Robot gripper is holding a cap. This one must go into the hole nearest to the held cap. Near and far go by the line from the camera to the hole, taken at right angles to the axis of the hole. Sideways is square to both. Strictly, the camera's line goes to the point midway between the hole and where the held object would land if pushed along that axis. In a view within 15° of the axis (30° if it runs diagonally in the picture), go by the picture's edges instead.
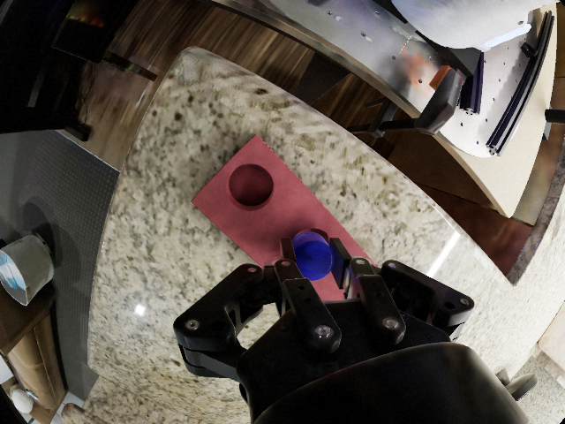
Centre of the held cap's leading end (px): (307, 251)
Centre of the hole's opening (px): (311, 248)
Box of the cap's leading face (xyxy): [287, 231, 327, 269]
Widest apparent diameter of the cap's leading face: 41 px
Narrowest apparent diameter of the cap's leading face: 37 px
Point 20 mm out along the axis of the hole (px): (316, 260)
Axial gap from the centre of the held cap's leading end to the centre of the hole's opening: 8 mm
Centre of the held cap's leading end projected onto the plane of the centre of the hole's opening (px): (306, 246)
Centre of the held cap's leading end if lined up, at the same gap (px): (313, 253)
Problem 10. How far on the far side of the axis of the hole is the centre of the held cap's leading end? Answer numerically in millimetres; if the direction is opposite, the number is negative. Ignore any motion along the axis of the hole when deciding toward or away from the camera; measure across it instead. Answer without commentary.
-3
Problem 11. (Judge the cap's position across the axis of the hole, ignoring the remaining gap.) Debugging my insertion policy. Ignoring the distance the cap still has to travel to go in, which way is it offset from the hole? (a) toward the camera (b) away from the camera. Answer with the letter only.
a
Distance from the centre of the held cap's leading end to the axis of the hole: 5 mm
